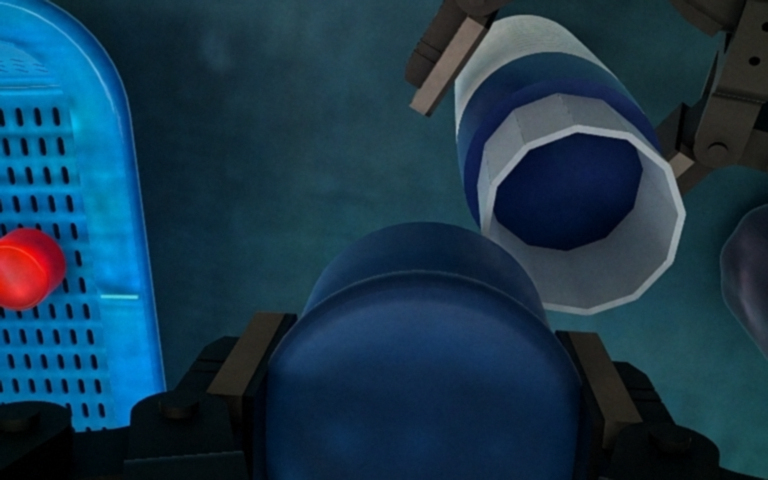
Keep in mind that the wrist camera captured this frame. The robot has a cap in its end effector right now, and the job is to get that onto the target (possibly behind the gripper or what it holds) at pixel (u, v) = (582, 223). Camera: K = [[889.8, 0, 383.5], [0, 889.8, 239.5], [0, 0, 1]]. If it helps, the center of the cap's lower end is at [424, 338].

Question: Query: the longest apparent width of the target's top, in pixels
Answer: 205 px
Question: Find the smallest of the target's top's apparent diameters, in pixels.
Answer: 185 px
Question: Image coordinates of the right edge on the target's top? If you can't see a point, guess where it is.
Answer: [685, 209]
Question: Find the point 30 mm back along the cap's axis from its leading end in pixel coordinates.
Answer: [420, 417]
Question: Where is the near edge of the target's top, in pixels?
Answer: [571, 125]
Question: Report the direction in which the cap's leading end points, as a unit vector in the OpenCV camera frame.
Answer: [0.06, -0.30, 0.95]
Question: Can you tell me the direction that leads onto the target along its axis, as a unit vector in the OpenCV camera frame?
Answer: [0.08, -0.33, 0.94]
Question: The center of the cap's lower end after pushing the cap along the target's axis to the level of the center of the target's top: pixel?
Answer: [427, 298]
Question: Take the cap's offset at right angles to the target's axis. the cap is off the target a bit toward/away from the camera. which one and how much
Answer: away, 11.3 mm
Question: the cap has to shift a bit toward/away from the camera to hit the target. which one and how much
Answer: toward, 11.3 mm
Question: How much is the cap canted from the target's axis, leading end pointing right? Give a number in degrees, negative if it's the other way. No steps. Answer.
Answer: -1
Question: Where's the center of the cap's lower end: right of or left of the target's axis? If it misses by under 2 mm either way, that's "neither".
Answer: left
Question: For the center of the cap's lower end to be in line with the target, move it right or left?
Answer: right
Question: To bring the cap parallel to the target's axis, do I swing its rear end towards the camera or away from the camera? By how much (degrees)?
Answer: away, 2°
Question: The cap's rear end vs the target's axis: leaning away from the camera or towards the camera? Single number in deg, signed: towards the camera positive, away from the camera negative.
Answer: +2
